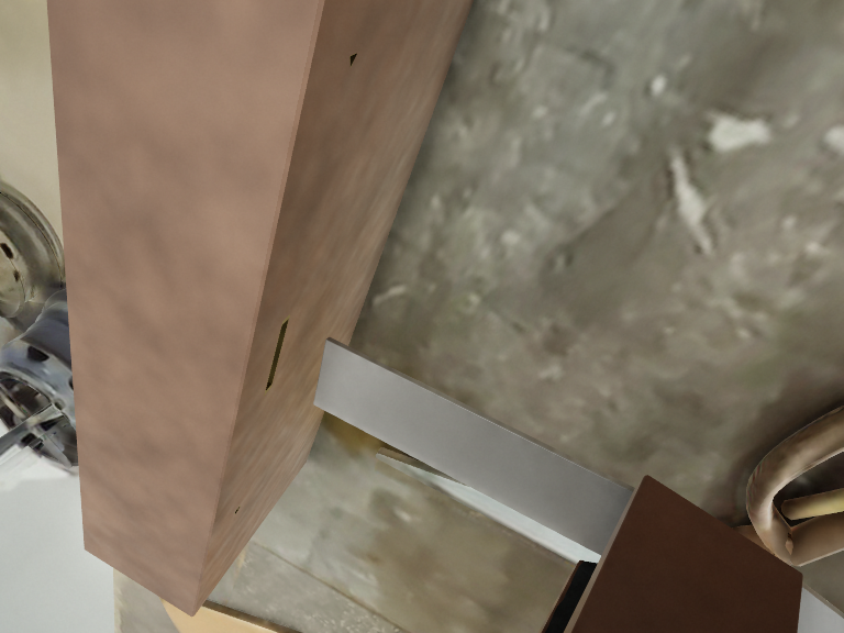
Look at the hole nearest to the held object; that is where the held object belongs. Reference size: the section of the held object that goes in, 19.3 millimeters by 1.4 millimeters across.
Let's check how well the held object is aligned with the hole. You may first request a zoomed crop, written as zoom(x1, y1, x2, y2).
zoom(120, 113, 640, 633)
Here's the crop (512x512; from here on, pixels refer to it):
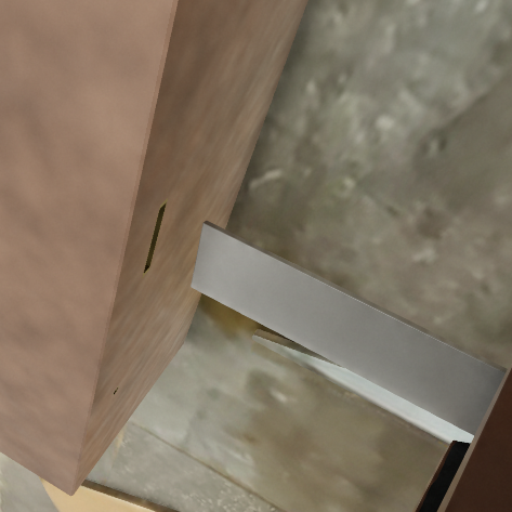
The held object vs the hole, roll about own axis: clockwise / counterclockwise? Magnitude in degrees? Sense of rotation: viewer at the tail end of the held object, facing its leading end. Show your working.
Across its leading end, its midline runs from [190, 283] to [204, 221]
Matched to the hole, that would run from [192, 281] to [202, 223]
So it's rolled about 4° clockwise
Answer: Clockwise, 4°
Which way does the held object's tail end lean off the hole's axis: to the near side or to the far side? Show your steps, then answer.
If it were straight, the held object would be seen about 79° from end-on
It's seen about 72° from end-on
Its tail end leans 79 - 72 = 7° to the near side, so its leading end points to the far side
Answer: Near side
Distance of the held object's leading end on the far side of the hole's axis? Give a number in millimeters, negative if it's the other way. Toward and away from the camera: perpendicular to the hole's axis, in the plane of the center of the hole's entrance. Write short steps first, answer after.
Leading end at [196, 253], hole at [154, 239]
Gap along the axis ≈ 8.1 mm
Pushed straight in, it lands at [164, 235]
Its miss has a component of 6.6 px to the far side
Scale that way ≈ 1.21 px/mm
Offset = 6.6 / 1.21 = 5.5 mm
Answer: +5.5
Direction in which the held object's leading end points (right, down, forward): [-0.88, -0.43, 0.20]
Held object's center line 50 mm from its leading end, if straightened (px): [403, 372]
